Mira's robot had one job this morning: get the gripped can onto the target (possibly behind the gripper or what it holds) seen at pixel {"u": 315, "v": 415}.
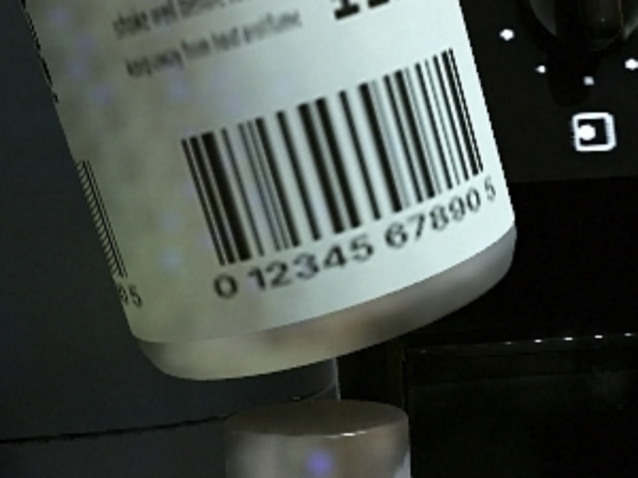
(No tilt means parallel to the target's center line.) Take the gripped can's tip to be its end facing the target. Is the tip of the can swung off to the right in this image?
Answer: Yes.
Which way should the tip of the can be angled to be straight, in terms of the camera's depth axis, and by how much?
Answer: Toward the camera, 7°
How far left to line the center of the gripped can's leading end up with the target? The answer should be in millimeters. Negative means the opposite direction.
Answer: 3
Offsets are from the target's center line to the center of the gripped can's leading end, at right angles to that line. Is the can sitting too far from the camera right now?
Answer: No
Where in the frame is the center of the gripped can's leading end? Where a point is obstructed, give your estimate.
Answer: [331, 310]
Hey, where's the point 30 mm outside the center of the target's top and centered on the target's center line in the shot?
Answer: [303, 200]
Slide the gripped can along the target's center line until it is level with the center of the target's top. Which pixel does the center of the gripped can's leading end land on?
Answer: [337, 421]
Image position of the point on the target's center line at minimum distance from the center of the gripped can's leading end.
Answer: [309, 307]
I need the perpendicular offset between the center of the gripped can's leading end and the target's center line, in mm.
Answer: 6 mm
